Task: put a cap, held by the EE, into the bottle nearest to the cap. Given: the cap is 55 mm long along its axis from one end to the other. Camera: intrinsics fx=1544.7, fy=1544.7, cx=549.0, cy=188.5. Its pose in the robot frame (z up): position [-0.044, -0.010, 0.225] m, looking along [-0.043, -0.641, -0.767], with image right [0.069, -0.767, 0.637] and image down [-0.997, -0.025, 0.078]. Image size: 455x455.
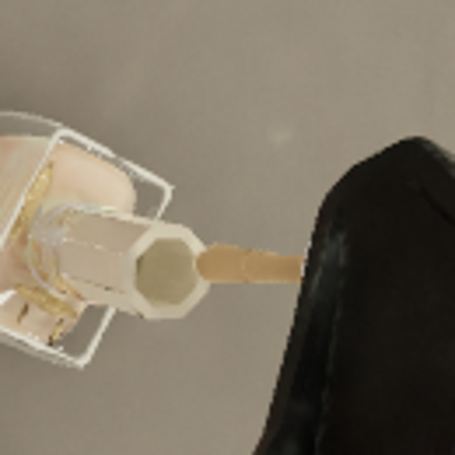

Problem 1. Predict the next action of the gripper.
Tilt the cap's tail end 6° down in the image and 7° closer to the camera, pivoting on its leading end. Shift the cap 2.1 mm down in the image and 2.5 mm closer to the camera. Then guide it straight in.

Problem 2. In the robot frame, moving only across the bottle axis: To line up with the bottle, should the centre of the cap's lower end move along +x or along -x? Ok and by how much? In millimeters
-x, 1.5 mm

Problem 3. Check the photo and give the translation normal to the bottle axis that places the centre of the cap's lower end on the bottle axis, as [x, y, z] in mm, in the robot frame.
[-1.5, 2.9, 0.0]

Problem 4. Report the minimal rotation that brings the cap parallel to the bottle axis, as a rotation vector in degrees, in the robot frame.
[-9, -4, 0]

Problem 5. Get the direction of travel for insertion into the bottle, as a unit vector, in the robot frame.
[0.00, 0.00, -1.00]

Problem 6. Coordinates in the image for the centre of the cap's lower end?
(199, 261)

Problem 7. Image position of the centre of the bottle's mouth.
(166, 272)

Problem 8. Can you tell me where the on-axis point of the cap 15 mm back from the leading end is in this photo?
(283, 268)

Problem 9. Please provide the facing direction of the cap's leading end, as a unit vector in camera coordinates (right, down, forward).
[-0.75, -0.02, 0.66]

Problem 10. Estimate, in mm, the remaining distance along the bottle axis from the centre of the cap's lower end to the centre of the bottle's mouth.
2.1 mm

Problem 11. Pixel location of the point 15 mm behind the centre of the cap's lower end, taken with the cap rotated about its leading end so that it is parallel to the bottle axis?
(265, 277)

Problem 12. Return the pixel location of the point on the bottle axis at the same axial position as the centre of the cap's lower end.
(175, 274)

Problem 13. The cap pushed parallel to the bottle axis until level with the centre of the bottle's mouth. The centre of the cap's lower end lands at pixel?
(191, 259)
